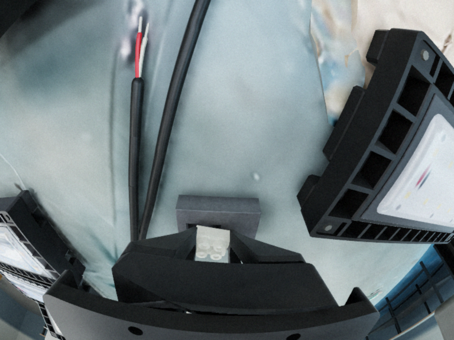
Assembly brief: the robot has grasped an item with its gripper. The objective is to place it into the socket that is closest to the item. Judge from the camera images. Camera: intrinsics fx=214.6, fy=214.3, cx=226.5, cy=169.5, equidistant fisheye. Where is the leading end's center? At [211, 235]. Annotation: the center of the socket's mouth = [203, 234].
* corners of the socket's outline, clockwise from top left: [185, 223], [221, 225], [220, 244], [187, 242]
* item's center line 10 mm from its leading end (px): [210, 246]
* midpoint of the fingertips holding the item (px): [213, 236]
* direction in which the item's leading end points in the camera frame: [-0.02, -0.55, 0.83]
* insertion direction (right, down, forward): [-0.02, -0.54, 0.84]
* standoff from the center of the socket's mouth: 1.0 mm
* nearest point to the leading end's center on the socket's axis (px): [203, 235]
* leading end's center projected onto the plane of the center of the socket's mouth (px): [211, 234]
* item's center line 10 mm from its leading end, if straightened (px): [210, 246]

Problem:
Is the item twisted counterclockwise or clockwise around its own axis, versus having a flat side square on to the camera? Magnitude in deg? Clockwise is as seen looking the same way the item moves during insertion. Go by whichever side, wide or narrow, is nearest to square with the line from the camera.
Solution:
clockwise, 10°

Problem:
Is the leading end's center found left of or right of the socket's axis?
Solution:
right

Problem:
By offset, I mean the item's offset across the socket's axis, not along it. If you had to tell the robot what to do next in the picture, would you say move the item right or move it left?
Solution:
I'd say move it left.

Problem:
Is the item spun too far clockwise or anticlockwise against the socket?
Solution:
clockwise

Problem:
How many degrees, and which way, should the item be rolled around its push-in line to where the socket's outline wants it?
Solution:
10° counterclockwise.

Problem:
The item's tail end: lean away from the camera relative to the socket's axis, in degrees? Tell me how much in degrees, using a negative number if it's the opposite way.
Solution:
1
